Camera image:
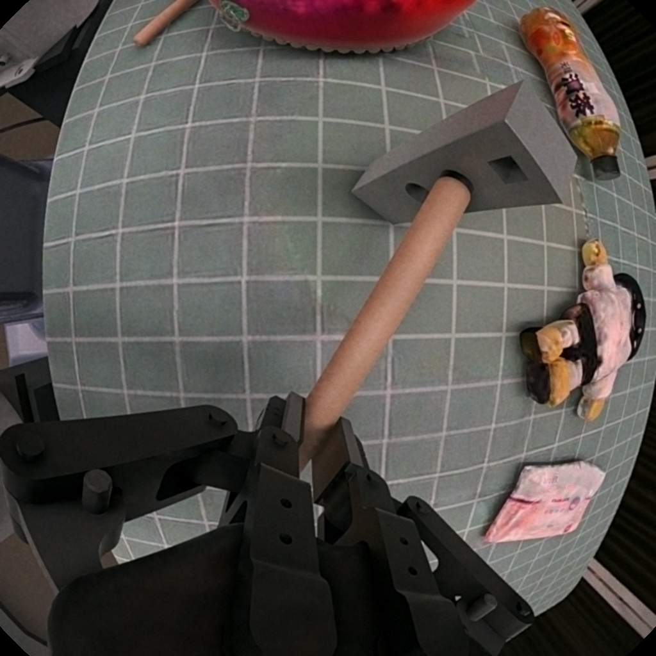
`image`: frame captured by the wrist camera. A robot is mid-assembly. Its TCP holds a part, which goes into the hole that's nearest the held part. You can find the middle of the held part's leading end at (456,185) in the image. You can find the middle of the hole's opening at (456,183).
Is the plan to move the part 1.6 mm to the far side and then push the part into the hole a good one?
Not yet. Swing the part's back end 5 deg to the near side, pivoting on its leading end. Then make that move, and guide it straight in.
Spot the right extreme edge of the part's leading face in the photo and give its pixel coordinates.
(470,194)
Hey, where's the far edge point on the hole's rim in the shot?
(451,191)
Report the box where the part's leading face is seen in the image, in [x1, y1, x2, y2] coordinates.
[440, 174, 471, 196]
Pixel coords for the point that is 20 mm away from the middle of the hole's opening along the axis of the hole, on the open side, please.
(436,218)
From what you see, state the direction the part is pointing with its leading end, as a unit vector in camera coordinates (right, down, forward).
[0.51, -0.85, -0.12]
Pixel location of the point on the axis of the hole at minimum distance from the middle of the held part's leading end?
(454,187)
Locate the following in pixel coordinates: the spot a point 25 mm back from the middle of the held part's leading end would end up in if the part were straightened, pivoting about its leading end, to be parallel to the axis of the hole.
(429,231)
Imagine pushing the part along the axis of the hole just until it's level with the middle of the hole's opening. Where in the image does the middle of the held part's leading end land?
(458,181)
